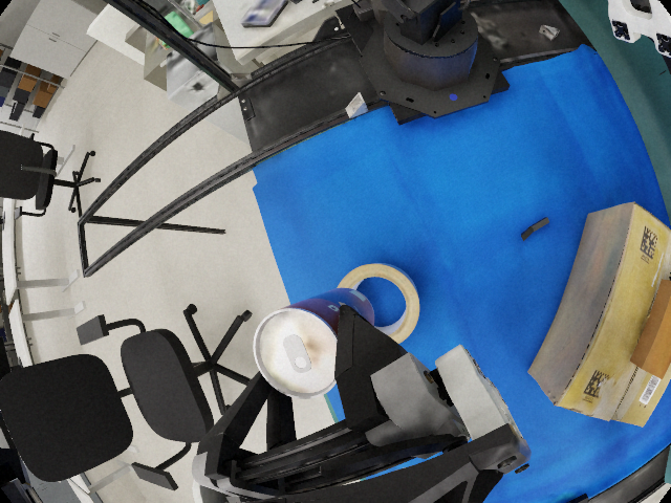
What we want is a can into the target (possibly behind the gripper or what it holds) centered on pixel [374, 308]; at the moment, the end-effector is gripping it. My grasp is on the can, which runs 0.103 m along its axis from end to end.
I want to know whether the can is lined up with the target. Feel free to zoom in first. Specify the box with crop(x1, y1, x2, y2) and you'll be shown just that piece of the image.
crop(260, 230, 460, 430)
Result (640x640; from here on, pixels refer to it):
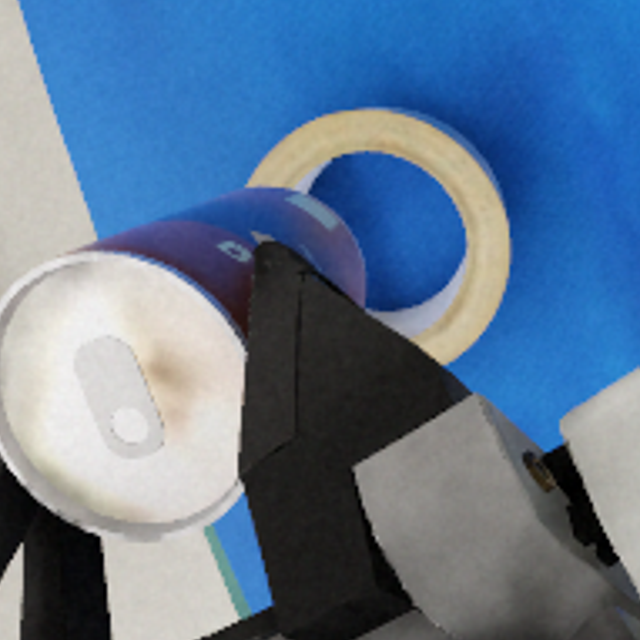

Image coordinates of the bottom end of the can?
(273, 279)

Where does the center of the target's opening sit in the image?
(366, 251)

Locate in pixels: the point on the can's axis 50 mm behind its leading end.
(214, 326)

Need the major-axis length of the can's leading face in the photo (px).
186 px

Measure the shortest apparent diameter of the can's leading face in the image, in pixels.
175 px

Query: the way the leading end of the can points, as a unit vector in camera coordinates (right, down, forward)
[0.29, 0.02, 0.96]

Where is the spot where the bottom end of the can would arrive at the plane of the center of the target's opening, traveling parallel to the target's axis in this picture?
(340, 217)

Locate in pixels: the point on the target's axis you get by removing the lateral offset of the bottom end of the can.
(310, 327)

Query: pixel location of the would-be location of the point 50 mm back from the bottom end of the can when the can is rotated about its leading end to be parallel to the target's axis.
(217, 329)

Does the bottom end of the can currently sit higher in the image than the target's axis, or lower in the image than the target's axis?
higher

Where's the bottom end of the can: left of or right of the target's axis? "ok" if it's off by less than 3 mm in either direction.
left

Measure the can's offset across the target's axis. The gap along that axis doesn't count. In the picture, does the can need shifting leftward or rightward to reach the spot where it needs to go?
It needs shifting rightward.

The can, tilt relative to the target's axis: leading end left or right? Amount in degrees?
right, 1°
